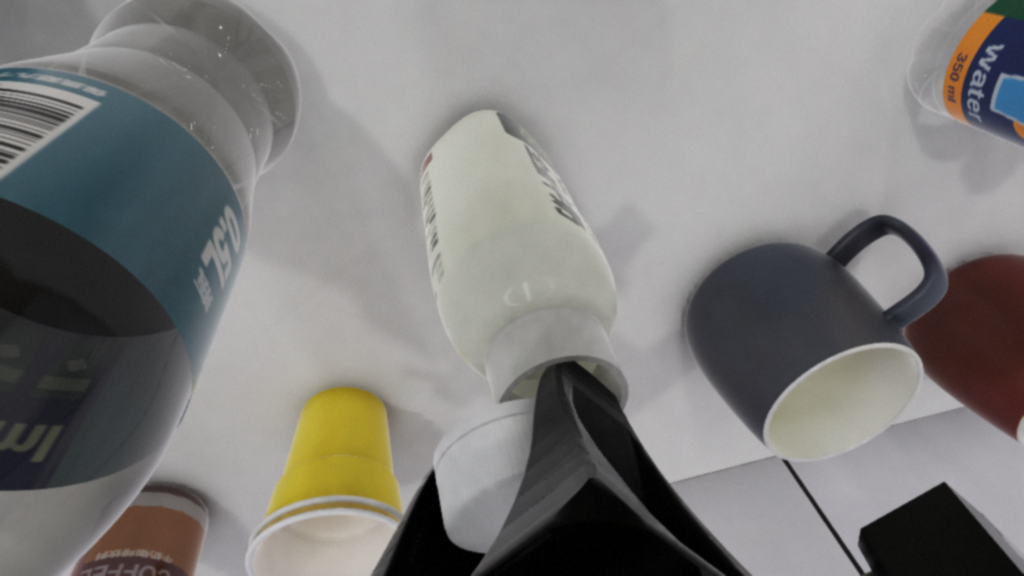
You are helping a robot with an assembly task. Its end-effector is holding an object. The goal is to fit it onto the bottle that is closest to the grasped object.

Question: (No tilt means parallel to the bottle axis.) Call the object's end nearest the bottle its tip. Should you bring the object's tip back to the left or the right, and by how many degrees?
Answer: The right, 2°
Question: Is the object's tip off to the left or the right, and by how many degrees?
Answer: The left, 2°
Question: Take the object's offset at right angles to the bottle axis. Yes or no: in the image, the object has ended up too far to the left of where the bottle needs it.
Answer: Yes
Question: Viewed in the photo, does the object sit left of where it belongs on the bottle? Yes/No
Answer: Yes
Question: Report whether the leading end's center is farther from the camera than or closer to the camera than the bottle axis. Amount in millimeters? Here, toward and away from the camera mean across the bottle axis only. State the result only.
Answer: 6.8 mm farther
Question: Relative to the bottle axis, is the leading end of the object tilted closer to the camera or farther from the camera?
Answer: Closer
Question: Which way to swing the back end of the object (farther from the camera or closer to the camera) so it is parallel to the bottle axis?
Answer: Closer
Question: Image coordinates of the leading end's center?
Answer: [511, 448]
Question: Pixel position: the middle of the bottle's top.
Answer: [563, 406]
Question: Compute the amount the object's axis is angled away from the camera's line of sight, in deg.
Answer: 58
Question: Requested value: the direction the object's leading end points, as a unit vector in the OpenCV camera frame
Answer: [-0.23, -0.64, 0.73]
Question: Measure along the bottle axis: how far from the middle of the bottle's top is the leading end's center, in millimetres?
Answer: 2.9 mm
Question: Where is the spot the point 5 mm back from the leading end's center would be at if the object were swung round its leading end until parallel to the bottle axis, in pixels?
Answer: [515, 465]
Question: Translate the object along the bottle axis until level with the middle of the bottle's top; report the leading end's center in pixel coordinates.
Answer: [509, 439]
